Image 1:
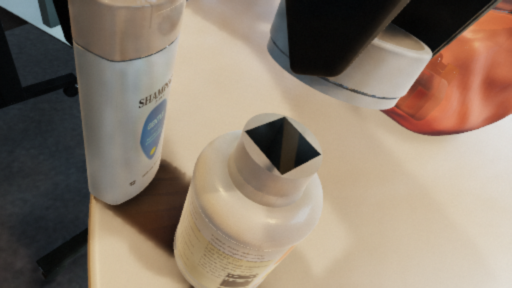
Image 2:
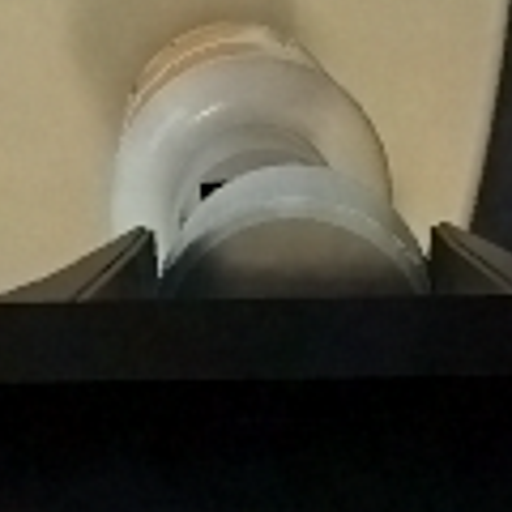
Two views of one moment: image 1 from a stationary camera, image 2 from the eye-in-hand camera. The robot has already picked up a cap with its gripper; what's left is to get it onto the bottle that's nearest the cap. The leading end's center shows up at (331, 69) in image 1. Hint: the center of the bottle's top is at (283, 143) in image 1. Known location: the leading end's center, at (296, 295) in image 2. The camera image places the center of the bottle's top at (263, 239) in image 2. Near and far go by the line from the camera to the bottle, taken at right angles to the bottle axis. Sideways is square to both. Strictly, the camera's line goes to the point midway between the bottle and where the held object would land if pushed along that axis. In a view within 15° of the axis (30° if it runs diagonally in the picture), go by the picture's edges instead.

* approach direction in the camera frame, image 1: [-0.31, 0.64, 0.70]
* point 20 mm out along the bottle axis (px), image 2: (275, 278)
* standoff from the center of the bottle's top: 34.8 mm
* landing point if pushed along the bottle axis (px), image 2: (272, 225)
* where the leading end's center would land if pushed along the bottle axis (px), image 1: (284, 149)
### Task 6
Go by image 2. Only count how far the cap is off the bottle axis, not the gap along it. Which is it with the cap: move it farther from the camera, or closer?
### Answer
Move it farther from the camera, 1.7 mm.
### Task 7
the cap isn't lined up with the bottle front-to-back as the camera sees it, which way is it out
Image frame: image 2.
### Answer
forward, toward the camera
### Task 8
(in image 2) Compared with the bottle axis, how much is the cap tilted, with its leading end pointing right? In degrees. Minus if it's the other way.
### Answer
9
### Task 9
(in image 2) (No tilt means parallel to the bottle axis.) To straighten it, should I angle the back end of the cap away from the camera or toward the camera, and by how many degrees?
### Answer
Toward the camera, 5 degrees
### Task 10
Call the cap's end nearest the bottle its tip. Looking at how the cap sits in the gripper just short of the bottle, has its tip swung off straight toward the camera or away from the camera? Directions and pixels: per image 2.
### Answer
Its tip has swung 5° toward the camera.
